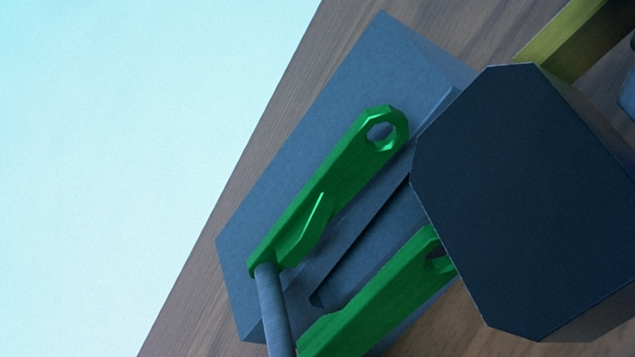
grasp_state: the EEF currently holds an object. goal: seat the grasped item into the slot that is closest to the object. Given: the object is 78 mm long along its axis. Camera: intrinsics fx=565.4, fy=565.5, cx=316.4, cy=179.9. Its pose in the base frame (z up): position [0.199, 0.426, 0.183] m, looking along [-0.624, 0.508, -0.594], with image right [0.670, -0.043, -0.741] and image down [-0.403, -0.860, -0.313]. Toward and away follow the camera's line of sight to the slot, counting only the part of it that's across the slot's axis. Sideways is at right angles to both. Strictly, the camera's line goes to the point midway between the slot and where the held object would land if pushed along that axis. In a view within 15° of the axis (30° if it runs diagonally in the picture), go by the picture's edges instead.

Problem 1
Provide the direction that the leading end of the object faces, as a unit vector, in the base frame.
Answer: [-0.34, 0.94, -0.07]

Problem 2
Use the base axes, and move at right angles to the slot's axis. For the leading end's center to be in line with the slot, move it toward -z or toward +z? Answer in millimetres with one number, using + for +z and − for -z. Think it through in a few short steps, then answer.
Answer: Move to the right ≈ 10.8 mm, along [0.79, 0.34, -0.50]
Move further from the camera ≈ 34.7 mm, along [-0.46, -0.20, -0.87]
z: 10.8 × -0.5 + 34.7 × -0.87 = -35.6 mm
Answer: -35.6

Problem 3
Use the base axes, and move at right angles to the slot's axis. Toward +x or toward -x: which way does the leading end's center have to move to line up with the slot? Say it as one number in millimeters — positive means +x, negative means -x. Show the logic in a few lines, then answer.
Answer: Move to the right ≈ 10.8 mm, along [0.79, 0.34, -0.50]
Move further from the camera ≈ 34.7 mm, along [-0.46, -0.20, -0.87]
x: 10.8 × 0.79 + 34.7 × -0.46 = -7.4 mm
Answer: -7.4

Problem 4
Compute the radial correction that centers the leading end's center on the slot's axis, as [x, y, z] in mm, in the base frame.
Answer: [-7.3, -3.2, -35.4]

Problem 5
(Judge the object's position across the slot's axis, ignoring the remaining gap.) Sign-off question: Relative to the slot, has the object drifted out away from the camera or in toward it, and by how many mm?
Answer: In toward the camera, 34.7 mm
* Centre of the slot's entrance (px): (380, 237)
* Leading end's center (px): (318, 196)
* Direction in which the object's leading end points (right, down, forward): [-0.22, -0.65, 0.73]
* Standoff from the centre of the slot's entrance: 4.2 mm
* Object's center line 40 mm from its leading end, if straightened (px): (372, 310)
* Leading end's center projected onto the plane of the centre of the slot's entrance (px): (313, 186)
